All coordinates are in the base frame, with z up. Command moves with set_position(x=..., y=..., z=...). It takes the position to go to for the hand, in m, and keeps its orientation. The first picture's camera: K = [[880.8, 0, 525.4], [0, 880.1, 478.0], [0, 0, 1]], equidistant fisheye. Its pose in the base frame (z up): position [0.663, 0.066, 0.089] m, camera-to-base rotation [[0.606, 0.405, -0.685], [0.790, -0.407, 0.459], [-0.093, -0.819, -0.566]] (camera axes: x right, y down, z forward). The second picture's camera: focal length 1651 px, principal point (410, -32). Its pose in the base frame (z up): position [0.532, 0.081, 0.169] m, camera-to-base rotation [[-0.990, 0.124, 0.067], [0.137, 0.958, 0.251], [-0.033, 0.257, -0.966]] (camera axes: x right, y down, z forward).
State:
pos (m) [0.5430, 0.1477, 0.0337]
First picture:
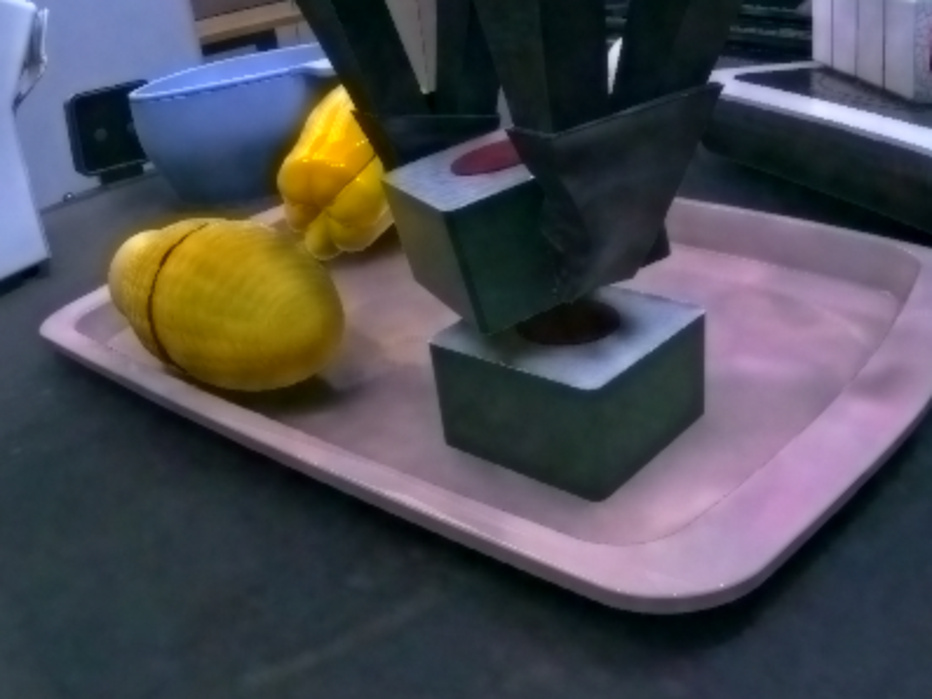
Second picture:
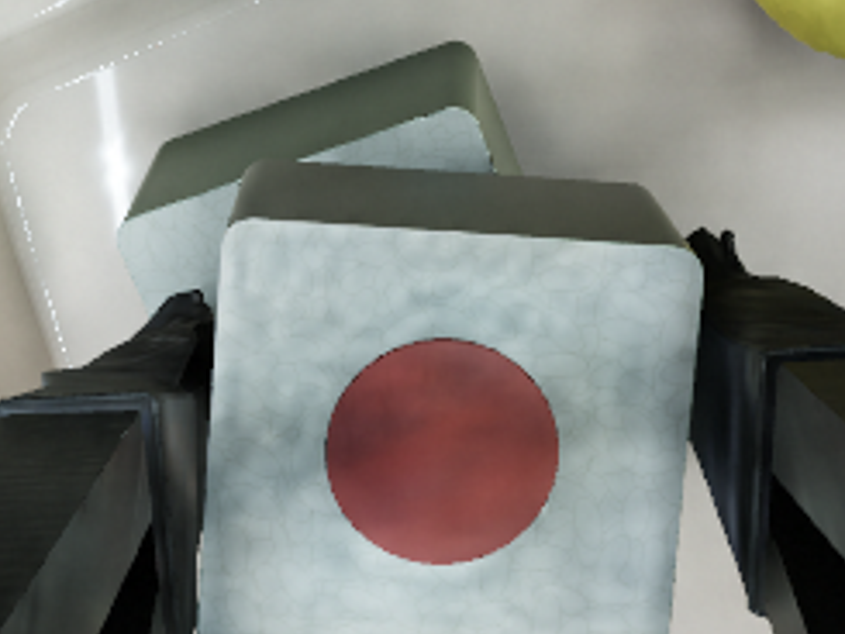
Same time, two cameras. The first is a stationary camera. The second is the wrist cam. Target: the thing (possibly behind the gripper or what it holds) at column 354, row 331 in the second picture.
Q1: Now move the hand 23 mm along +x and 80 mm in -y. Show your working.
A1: Now at [0.5430, 0.1477, 0.0337]
Move by [0.0230, -0.0800, 0.0000]
x: 0.5430 + 0.0230 = 0.5660
y: 0.1477 - 0.0800 = 0.0677
z: 0.0337 + 0.0000 = 0.0337
Answer: set_position(x=0.5660, y=0.0677, z=0.0337)
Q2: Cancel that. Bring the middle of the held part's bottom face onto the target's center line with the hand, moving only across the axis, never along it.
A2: set_position(x=0.5511, y=0.1477, z=0.0337)
